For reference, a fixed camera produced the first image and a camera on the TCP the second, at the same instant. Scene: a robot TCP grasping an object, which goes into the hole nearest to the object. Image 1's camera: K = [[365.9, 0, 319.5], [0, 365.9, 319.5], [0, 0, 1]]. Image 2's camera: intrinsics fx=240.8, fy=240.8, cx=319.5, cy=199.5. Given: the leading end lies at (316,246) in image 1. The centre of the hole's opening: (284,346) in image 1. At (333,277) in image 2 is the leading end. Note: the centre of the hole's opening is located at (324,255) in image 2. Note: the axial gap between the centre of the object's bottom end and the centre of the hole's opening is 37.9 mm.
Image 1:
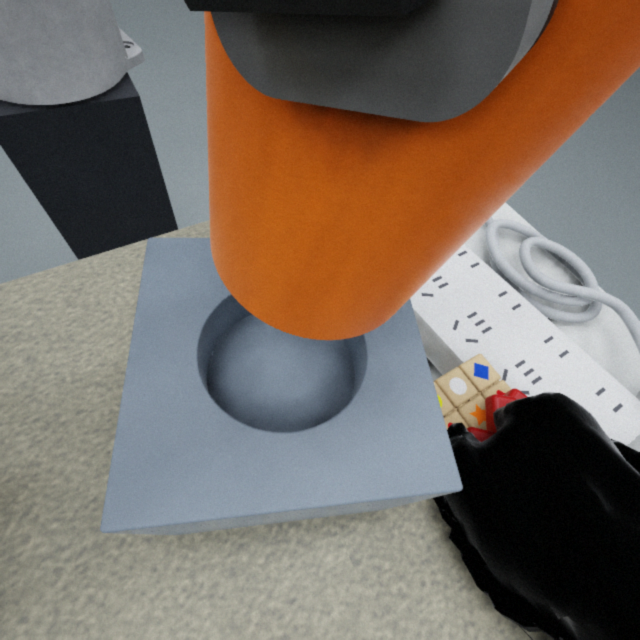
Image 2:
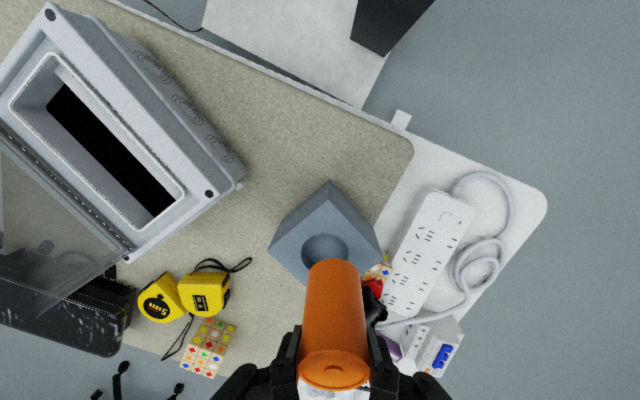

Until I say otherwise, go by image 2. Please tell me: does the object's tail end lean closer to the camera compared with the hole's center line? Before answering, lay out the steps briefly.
If it were straight, the object would be seen about 37° from end-on
It's seen about 47° from end-on
Its tail end leans 47 - 37 = 10° farther from the camera, so its leading end points closer to the camera
Final answer: No
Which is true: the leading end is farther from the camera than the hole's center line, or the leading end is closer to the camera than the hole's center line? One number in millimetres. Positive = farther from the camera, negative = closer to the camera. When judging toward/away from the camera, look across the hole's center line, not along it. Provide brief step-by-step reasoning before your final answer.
Image 2: leading end at (333,277), hole at (324,255)
Image 1: leading end at (316,246), hole at (284,346)
Let g be the gap along the axis, d the offset away from image 2's camera, and s the offset to the right in image 2
s ≈ 9.8 mm
In image 2 it looks 19.9 mm out along the axis: 0.54 g + 0.84 d - 0.03 s = 19.9
In image 1 it looks 24.2 mm out along the axis: 0.45 g - 0.51 d + 0.73 s = 24.2
Solving: g = 37.7 mm, d = -0.2 mm
Final answer: -0.2
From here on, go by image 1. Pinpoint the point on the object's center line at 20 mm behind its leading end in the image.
(341,184)
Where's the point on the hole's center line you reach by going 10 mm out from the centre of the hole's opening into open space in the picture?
(286,331)
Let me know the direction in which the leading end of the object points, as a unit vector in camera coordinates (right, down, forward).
[-0.25, 0.41, 0.88]
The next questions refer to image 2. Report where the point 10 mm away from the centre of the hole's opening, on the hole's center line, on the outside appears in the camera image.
(324,260)
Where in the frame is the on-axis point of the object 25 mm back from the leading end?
(333,299)
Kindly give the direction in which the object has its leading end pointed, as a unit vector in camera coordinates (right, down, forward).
[0.05, -0.48, 0.88]
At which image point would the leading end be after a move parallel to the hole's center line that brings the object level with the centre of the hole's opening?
(333,255)
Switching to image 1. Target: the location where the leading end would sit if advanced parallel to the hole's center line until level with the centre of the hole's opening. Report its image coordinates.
(303,325)
